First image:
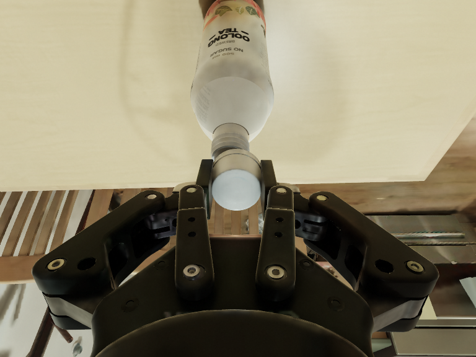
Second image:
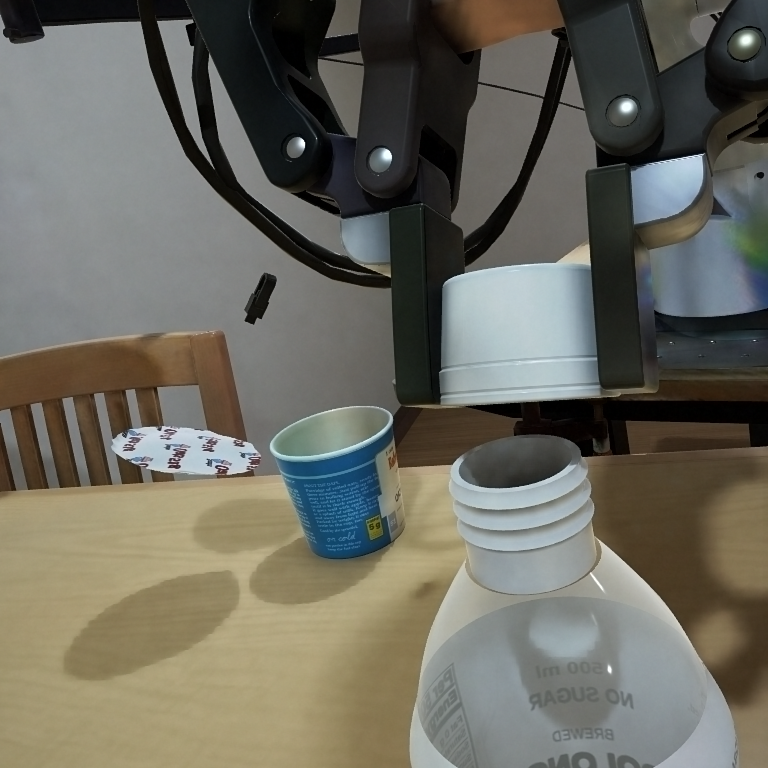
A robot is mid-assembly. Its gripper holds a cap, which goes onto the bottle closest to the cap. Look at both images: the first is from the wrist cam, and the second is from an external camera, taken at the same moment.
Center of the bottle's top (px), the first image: [230, 158]
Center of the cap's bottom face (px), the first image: [236, 171]
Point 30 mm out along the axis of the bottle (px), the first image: [228, 194]
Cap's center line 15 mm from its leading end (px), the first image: [236, 183]
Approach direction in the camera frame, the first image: [0.01, -0.79, 0.62]
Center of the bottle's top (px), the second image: [514, 461]
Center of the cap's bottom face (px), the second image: [529, 401]
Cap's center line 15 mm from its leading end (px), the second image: [523, 321]
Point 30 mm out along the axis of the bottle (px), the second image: [486, 311]
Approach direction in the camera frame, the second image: [0.22, 0.93, 0.30]
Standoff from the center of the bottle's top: 12 mm
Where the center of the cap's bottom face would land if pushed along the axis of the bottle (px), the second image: [539, 459]
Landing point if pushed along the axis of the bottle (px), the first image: [237, 158]

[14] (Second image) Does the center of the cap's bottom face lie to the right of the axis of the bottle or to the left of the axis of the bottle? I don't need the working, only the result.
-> Right

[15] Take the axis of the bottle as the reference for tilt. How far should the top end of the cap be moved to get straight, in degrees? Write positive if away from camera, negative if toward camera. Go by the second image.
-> -20°

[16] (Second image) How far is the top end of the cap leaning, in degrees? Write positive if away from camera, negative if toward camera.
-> +20°

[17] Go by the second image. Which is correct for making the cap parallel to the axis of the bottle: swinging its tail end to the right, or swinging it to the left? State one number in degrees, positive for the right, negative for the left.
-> -7

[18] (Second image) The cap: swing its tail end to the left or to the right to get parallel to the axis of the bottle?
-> Left

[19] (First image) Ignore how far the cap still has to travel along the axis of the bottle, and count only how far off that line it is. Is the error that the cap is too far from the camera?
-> No

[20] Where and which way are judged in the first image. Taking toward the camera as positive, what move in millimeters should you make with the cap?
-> -1 mm
